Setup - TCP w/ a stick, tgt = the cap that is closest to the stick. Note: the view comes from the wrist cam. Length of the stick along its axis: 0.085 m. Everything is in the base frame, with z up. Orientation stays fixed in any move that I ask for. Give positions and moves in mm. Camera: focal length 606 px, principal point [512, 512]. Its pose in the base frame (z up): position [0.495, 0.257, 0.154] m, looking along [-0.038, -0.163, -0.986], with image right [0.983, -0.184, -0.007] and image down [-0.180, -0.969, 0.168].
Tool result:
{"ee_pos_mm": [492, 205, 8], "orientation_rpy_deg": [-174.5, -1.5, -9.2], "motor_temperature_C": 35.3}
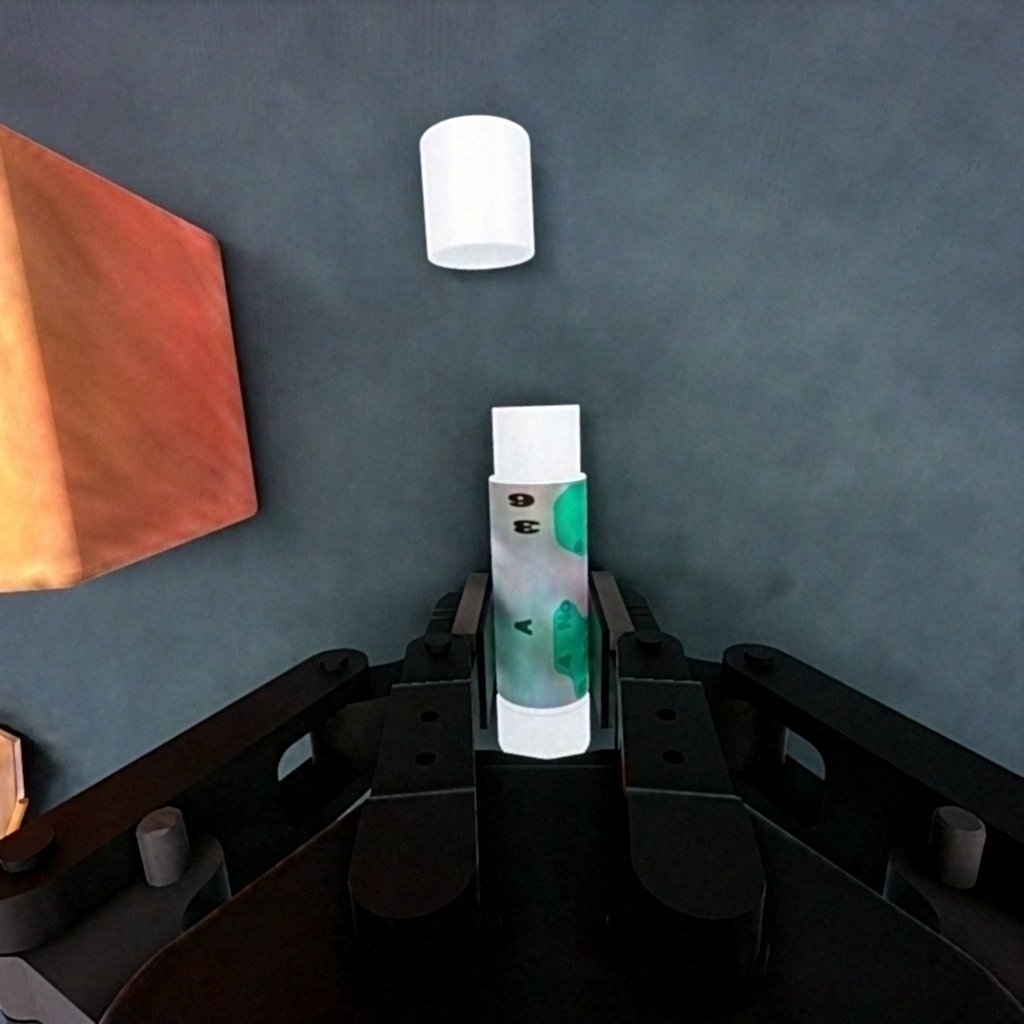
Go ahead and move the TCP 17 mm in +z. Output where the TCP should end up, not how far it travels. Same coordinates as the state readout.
[492, 205, 25]
